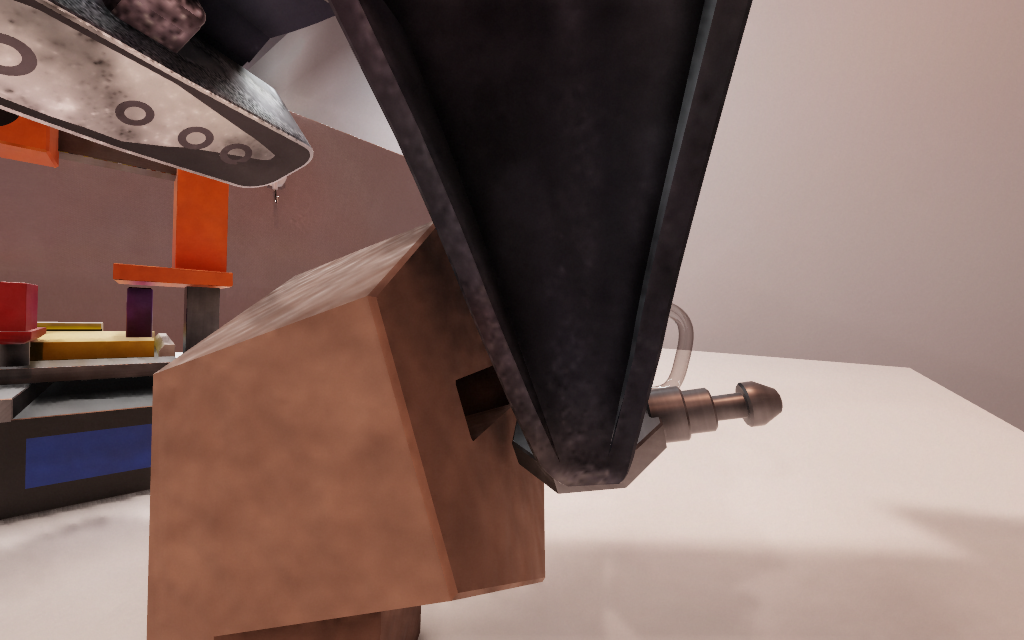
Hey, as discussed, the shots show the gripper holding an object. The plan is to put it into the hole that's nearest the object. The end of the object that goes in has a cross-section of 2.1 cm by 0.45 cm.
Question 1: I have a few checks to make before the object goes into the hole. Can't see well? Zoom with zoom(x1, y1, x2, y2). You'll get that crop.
zoom(340, 190, 780, 630)
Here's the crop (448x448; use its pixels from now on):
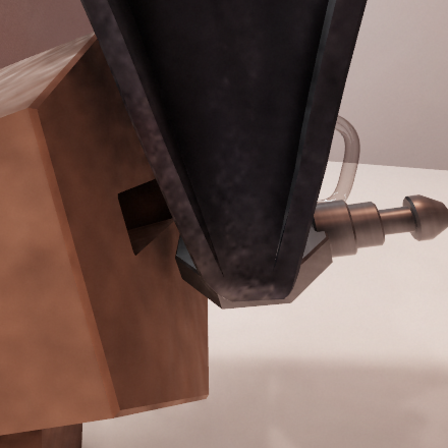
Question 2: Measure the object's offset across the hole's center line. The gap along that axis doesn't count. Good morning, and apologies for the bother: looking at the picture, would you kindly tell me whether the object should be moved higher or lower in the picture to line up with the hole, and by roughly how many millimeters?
Higher, by 7.0 mm
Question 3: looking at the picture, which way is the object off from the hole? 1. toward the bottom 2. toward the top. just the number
1
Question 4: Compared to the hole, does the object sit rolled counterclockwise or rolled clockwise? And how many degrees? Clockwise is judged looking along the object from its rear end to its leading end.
Counterclockwise, 25°
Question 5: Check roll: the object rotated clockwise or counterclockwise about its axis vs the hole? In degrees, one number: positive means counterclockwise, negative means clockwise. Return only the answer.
25
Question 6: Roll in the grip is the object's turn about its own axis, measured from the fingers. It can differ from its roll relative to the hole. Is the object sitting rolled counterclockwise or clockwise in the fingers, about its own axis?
Counterclockwise
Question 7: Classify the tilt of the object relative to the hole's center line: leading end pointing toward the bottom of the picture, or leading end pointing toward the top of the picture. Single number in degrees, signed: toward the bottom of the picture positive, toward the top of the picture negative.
-6
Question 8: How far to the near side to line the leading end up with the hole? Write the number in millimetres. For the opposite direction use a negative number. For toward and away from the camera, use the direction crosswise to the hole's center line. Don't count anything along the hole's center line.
2.4
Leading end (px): (182, 248)
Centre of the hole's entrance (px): (154, 207)
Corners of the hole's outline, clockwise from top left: (116, 194), (167, 174), (179, 216), (134, 256)
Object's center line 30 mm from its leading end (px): (393, 220)
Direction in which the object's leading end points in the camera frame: [-0.95, 0.19, 0.24]
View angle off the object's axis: 75°
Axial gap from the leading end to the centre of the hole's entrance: 2.1 mm
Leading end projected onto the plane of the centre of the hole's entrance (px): (169, 251)
